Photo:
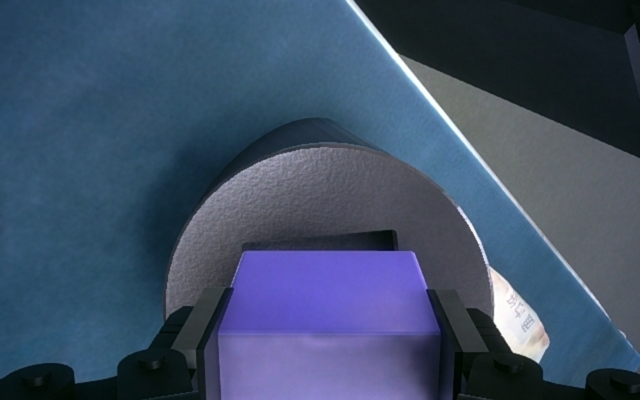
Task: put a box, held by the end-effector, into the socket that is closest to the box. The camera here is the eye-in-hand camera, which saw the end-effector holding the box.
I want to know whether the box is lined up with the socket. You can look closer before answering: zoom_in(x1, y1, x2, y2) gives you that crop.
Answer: zoom_in(190, 120, 470, 400)
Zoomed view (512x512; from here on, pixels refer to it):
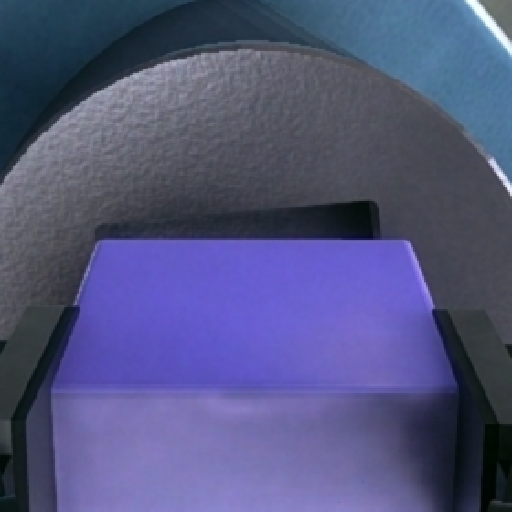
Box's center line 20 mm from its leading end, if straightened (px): x=257, y=420
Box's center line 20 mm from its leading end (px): x=258, y=440

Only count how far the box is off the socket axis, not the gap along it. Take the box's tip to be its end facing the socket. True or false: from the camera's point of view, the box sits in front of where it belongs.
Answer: True

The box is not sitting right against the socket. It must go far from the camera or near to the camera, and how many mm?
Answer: Far from the camera, by 1.5 mm.
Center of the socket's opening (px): x=251, y=348
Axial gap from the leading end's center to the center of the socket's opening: 21.2 mm

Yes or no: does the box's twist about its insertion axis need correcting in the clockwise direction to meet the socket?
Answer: No

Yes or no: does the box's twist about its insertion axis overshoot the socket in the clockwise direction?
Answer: Yes
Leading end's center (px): x=257, y=377
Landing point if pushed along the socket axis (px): x=257, y=341
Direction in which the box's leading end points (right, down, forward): [0.01, -0.28, 0.96]

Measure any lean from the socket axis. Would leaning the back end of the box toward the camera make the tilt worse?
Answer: No

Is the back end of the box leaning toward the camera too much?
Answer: No
